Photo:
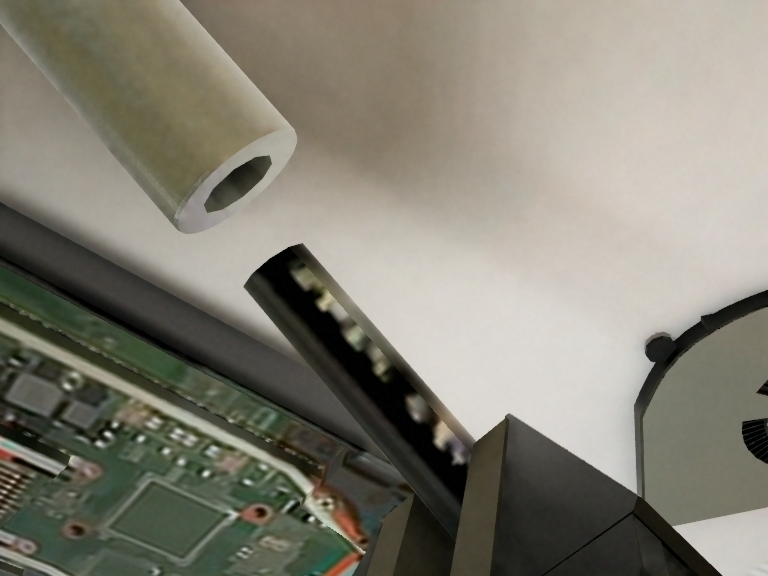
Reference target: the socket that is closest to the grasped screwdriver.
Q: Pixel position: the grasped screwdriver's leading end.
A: (273, 264)

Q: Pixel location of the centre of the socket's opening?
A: (239, 183)

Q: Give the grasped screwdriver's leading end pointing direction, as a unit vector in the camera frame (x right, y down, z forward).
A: [-0.66, -0.75, 0.09]

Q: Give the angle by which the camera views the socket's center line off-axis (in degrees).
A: 72°

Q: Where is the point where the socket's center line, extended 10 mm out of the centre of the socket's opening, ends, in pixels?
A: (288, 238)

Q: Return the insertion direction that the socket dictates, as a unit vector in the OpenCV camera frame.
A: [-0.66, -0.75, 0.10]

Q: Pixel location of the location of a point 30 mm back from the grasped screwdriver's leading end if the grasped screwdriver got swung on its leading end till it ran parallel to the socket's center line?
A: (421, 435)

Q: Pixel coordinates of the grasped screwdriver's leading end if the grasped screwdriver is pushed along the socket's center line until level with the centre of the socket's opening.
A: (221, 205)

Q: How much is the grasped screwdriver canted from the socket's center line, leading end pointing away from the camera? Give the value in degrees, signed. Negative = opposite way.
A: -1

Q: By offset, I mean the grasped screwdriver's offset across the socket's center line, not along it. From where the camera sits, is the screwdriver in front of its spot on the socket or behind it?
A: behind

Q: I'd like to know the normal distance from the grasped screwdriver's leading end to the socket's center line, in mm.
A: 4 mm
